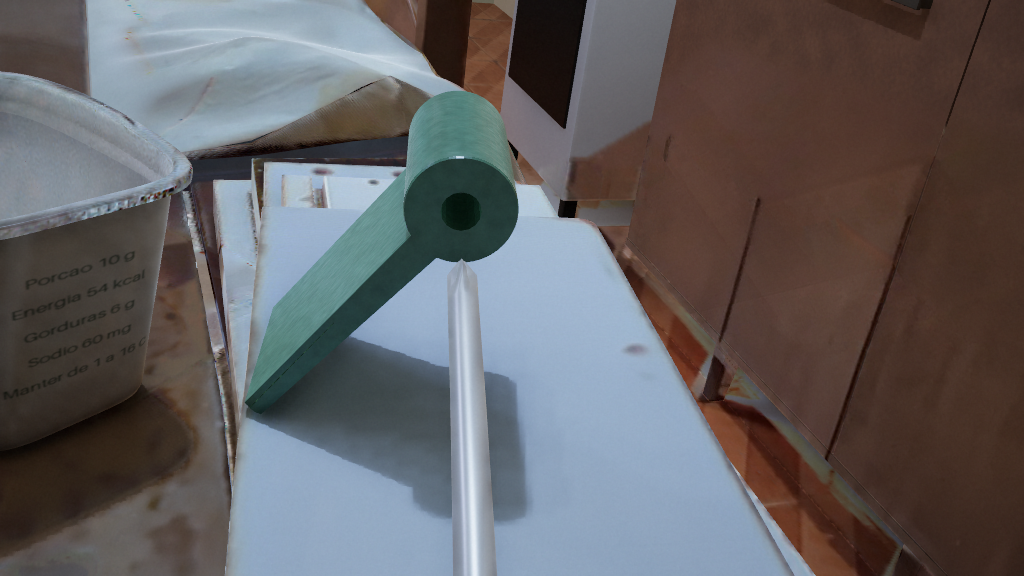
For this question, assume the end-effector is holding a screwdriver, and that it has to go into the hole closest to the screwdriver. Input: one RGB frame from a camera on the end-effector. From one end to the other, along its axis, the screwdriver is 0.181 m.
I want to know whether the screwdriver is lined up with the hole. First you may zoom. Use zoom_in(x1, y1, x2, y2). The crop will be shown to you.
zoom_in(330, 110, 590, 370)
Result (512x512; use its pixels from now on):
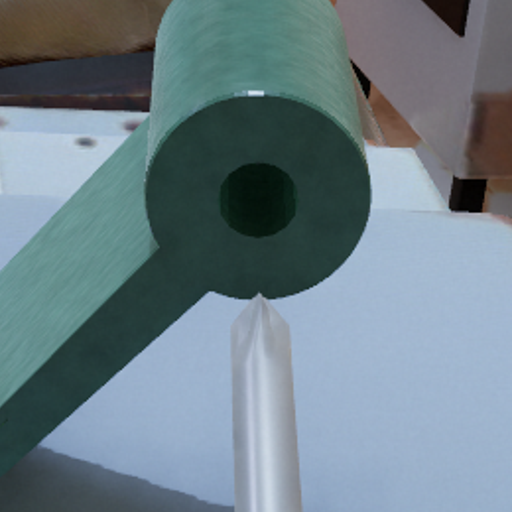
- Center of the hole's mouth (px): [258, 200]
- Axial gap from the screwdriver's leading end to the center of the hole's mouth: 23.9 mm
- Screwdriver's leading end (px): [259, 296]
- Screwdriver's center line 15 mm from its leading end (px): [263, 398]
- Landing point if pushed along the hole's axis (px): [254, 184]

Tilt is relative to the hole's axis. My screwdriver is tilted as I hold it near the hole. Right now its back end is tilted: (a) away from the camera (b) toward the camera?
a

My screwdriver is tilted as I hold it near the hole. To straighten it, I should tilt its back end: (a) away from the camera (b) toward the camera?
b

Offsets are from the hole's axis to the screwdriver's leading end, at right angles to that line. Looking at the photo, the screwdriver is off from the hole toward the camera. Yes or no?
Yes
